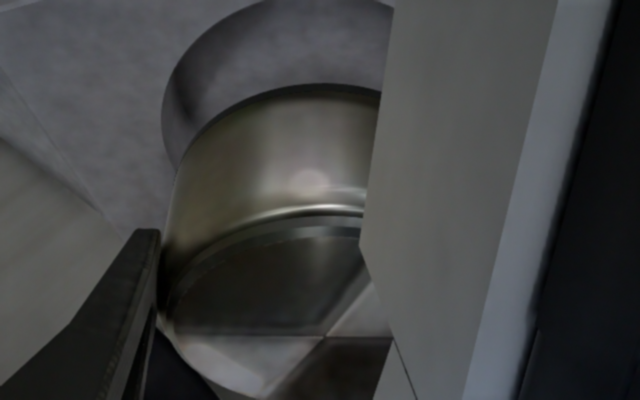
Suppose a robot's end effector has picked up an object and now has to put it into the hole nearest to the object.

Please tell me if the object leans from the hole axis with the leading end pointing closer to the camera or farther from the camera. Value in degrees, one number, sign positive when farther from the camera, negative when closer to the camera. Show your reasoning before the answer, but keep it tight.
If it were straight, the object would be seen about 44° from end-on
It's seen about 46° from end-on
Its back end leans 46 - 44 = 2° farther from the camera, so its leading end points closer to the camera
Answer: -2
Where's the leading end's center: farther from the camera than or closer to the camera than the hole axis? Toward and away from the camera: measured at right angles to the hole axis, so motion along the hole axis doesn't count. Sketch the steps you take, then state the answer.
Leading end at (321, 202), hole at (317, 137)
Gap along the axis ≈ 4.5 mm
Pushed straight in, it lands at (320, 189)
Its miss has a component of 52.2 px farther from the camera
Scale that way ≈ 3.17 px/mm
Offset = 52.2 / 3.17 = 16.5 mm
Answer: farther
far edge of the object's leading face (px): (324, 289)
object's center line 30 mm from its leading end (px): (323, 303)
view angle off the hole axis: 38°
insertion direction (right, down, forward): [-0.02, -0.69, 0.73]
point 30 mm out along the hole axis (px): (320, 230)
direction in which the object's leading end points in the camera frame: [-0.02, -0.71, 0.70]
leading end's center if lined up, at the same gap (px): (318, 149)
